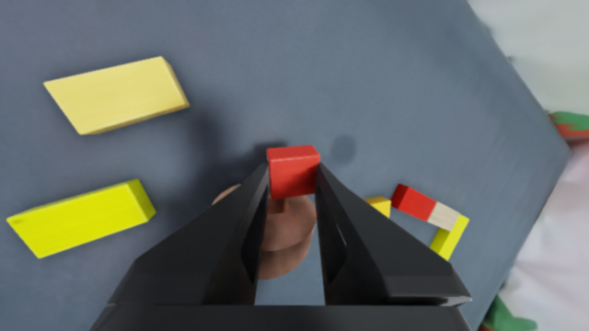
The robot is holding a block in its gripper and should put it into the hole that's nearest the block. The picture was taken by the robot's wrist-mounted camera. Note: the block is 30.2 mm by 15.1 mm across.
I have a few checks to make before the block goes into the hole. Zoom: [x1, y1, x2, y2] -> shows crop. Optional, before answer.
[210, 110, 370, 270]
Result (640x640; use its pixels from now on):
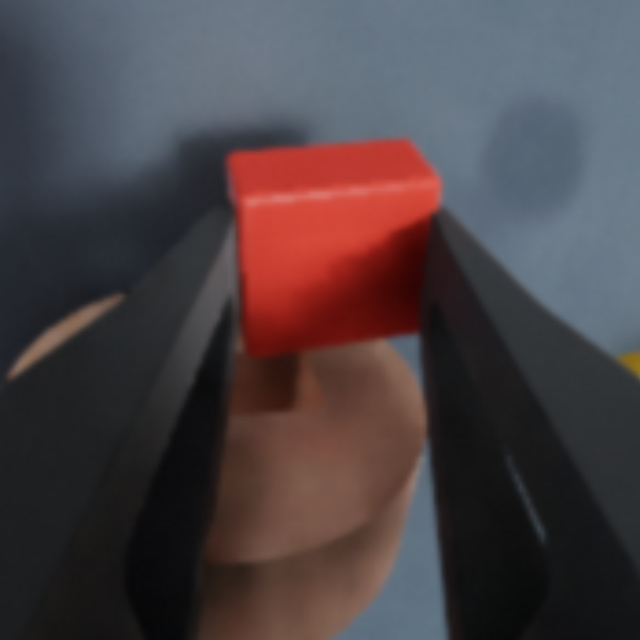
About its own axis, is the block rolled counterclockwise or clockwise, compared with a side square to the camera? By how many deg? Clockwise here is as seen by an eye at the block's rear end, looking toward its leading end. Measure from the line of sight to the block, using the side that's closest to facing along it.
Counterclockwise, 14.7°
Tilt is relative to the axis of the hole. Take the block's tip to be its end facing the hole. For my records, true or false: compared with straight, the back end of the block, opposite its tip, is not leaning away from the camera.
True
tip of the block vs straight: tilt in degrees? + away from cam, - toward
+7.2°
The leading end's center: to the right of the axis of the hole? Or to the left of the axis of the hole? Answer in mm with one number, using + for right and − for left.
16.4
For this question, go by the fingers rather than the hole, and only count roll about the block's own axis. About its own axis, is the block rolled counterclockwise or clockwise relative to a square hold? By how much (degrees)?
Counterclockwise, 13.7°
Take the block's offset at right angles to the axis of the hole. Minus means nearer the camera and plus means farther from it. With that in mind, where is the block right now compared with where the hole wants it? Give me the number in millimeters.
+2.0 mm
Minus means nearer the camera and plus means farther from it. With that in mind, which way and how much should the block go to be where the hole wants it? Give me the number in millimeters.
-2.0 mm
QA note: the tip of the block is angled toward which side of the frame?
Right
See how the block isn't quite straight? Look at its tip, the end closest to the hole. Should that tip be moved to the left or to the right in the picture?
Left
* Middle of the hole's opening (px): [225, 382]
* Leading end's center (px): [327, 319]
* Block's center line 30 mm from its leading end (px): [332, 164]
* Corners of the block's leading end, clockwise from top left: [234, 304], [396, 283], [424, 335], [246, 362]
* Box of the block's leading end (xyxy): [234, 283, 424, 362]
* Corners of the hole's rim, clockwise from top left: [127, 359], [301, 347], [326, 407], [130, 426]
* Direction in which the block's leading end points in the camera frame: [-0.03, 0.85, 0.53]
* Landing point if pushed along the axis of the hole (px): [317, 385]
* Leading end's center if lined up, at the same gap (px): [230, 315]
